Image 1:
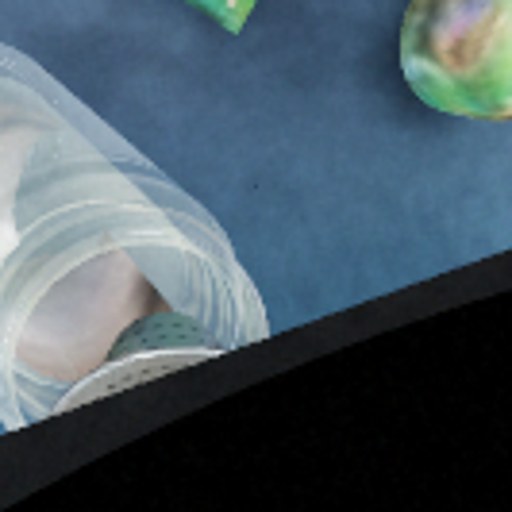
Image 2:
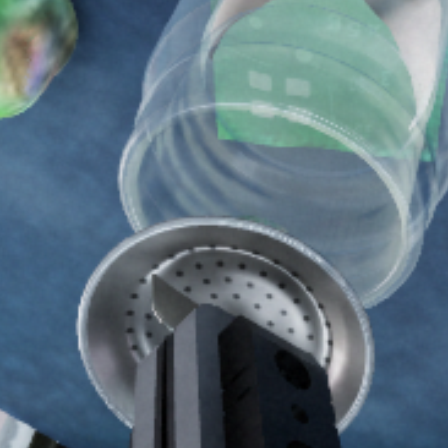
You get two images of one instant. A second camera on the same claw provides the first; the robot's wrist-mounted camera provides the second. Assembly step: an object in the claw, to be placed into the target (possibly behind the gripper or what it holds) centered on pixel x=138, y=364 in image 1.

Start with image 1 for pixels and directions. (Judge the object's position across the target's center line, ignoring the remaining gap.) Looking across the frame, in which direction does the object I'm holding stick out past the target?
To the right.
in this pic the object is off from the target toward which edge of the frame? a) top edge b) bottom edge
a
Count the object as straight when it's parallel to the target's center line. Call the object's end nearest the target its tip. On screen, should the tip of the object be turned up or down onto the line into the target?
down
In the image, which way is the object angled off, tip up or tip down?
Tip up
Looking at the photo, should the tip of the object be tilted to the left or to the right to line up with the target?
To the left.
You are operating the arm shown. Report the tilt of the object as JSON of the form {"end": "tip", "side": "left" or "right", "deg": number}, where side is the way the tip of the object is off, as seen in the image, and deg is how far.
{"end": "tip", "side": "right", "deg": 13.4}
